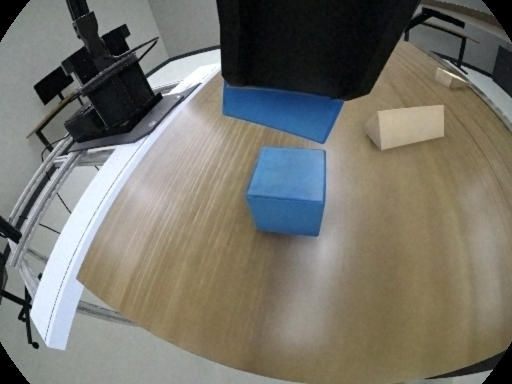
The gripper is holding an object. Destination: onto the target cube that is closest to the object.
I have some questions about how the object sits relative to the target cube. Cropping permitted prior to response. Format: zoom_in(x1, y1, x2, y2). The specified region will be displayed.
zoom_in(150, 40, 390, 280)
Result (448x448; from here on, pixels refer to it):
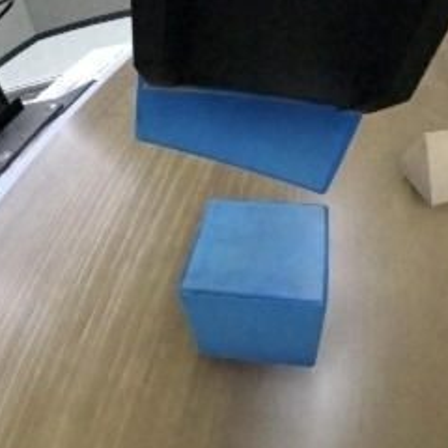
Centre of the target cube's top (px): (259, 242)
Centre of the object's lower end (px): (243, 120)
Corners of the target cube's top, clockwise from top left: (206, 196), (329, 201), (328, 305), (174, 292)
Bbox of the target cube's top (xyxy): [174, 196, 329, 305]
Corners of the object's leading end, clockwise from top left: (185, 72), (323, 112), (326, 198), (128, 141)
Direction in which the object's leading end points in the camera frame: [-0.15, 0.59, 0.79]
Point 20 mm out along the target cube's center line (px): (251, 167)
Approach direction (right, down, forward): [0.18, 0.60, 0.78]
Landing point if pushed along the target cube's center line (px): (258, 247)
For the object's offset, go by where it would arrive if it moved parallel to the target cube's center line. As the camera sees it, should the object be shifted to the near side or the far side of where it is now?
the far side
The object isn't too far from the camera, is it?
No, it isn't.
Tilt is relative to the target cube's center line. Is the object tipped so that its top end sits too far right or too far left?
right
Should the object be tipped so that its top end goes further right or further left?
left
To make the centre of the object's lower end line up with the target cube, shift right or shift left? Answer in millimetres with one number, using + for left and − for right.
0
